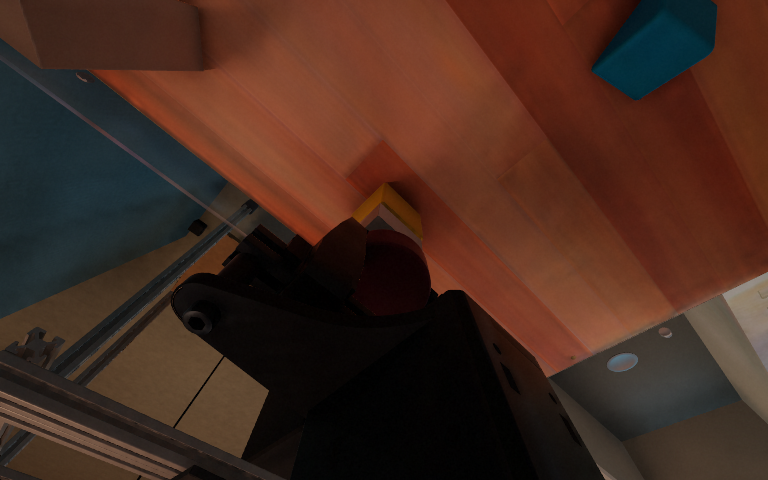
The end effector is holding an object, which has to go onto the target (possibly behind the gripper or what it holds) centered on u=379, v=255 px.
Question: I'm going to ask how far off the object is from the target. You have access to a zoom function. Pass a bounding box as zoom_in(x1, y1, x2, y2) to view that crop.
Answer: zoom_in(300, 190, 500, 390)
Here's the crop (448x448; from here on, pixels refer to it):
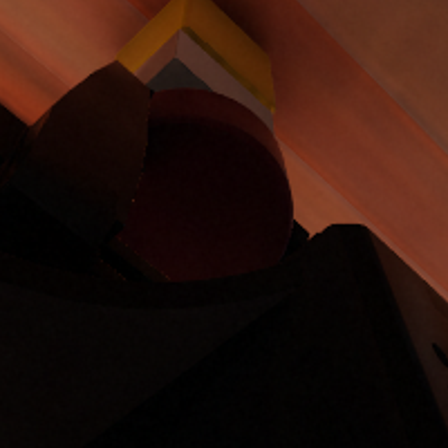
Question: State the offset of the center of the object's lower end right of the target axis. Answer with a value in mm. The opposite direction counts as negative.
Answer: 1.8
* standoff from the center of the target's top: 8.3 mm
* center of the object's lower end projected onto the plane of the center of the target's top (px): (184, 160)
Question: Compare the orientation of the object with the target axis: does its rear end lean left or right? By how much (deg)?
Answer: 5° right
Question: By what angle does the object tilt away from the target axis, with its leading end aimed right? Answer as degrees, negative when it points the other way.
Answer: -5
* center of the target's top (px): (177, 146)
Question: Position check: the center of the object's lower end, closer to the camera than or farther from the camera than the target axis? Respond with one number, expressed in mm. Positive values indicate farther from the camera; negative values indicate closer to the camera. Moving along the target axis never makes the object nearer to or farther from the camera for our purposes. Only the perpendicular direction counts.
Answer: 3.2
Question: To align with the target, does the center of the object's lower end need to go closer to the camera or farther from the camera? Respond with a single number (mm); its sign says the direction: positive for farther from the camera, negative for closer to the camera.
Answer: -3.2
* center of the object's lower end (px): (182, 183)
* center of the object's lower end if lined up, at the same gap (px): (175, 168)
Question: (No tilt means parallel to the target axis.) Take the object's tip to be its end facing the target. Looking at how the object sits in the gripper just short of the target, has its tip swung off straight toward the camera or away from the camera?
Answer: Its tip has swung 9° away from the camera.
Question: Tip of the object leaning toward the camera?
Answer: No
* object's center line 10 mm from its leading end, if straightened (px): (179, 214)
